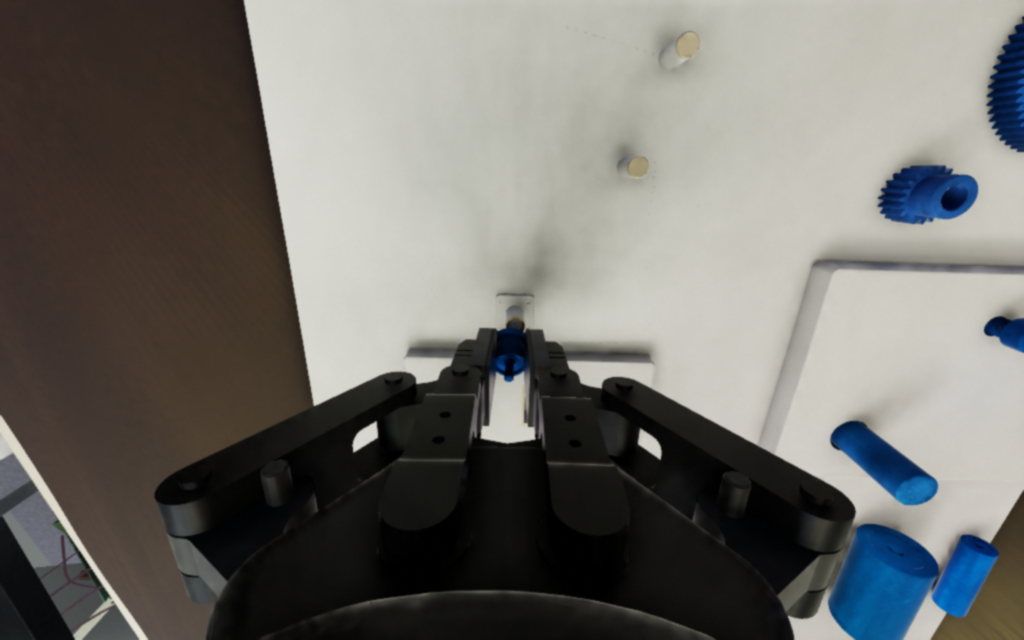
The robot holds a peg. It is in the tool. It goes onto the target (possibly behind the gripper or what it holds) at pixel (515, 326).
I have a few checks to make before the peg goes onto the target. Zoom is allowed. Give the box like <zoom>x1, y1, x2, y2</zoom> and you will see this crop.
<zoom>460, 300, 560, 400</zoom>
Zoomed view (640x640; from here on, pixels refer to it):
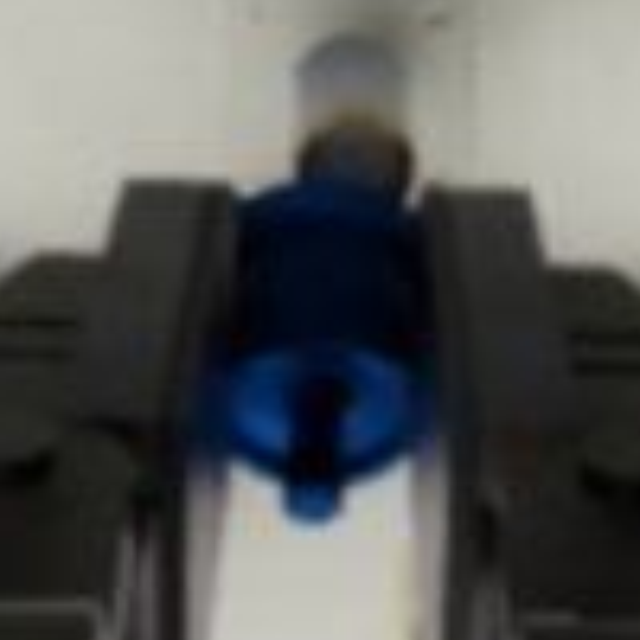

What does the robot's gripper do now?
Tilt the peg's tail end 20.0° to the near side, pivoting on its leading end. Shift the peg 2 mm right and 4 mm to the near side. Then slide it straight on.

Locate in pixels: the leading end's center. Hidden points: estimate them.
(326, 250)

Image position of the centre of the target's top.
(354, 169)

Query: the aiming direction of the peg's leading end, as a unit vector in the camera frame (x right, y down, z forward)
[0.03, -0.66, 0.75]

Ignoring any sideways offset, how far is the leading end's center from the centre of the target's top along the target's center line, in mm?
3 mm

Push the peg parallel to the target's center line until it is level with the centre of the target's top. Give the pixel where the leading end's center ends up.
(327, 230)

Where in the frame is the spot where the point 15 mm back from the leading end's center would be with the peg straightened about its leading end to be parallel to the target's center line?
(324, 351)
